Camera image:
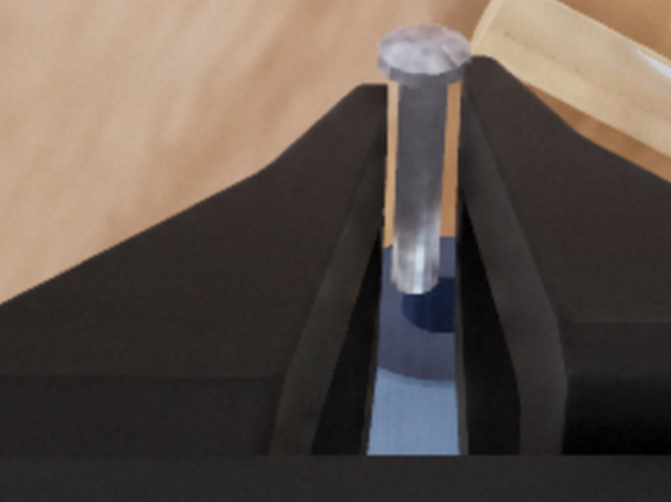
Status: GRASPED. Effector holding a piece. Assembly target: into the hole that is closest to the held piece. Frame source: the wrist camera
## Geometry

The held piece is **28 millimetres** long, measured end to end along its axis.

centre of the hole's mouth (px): (444, 304)
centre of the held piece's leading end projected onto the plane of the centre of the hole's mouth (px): (412, 335)
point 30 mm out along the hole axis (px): (456, 49)
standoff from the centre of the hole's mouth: 7.0 mm
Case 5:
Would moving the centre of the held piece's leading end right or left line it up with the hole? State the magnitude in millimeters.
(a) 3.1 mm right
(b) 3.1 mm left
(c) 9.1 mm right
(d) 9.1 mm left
a
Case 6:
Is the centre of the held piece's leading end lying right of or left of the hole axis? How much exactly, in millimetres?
left, 3.1 mm
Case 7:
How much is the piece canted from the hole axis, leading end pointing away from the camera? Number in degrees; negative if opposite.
2
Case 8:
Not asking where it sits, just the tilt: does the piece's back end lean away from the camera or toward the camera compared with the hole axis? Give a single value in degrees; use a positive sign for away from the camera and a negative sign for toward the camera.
-2
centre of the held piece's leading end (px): (414, 278)
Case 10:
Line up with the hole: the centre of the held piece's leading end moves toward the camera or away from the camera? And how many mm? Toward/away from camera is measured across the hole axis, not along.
away, 4.7 mm
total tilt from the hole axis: 2°
